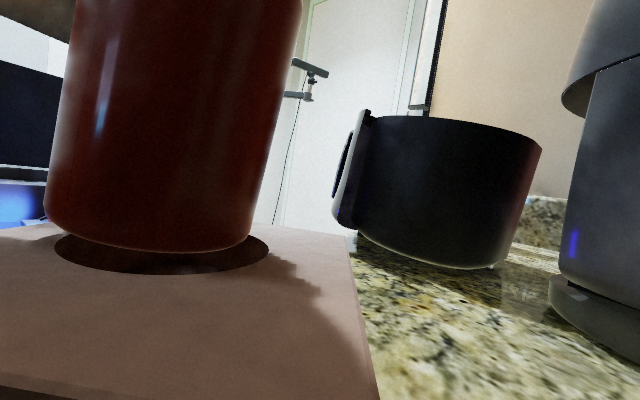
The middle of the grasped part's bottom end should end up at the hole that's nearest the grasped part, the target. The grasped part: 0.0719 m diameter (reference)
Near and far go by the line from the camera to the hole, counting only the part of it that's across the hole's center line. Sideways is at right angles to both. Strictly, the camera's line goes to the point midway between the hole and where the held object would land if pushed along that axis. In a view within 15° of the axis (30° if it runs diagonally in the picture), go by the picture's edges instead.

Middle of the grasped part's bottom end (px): [161, 223]
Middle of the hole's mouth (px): [178, 241]
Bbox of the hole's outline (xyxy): [54, 222, 268, 275]
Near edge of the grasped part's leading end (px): [154, 255]
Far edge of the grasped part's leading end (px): [166, 205]
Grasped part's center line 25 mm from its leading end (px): [173, 165]
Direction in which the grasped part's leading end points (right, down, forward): [-0.26, 0.96, 0.10]
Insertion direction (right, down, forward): [-0.15, 0.99, 0.07]
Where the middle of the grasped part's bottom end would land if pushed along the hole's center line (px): [160, 238]
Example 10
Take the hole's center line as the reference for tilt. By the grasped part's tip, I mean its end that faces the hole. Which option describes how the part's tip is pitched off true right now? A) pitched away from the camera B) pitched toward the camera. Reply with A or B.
A
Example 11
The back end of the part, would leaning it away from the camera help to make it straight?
Yes
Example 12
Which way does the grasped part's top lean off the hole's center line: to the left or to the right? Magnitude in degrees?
5° right
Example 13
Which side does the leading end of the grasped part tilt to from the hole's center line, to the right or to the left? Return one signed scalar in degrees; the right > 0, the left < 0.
-5
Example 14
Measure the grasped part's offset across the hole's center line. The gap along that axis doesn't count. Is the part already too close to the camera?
No
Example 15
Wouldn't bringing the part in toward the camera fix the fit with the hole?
Yes
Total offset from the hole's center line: 8.6 mm
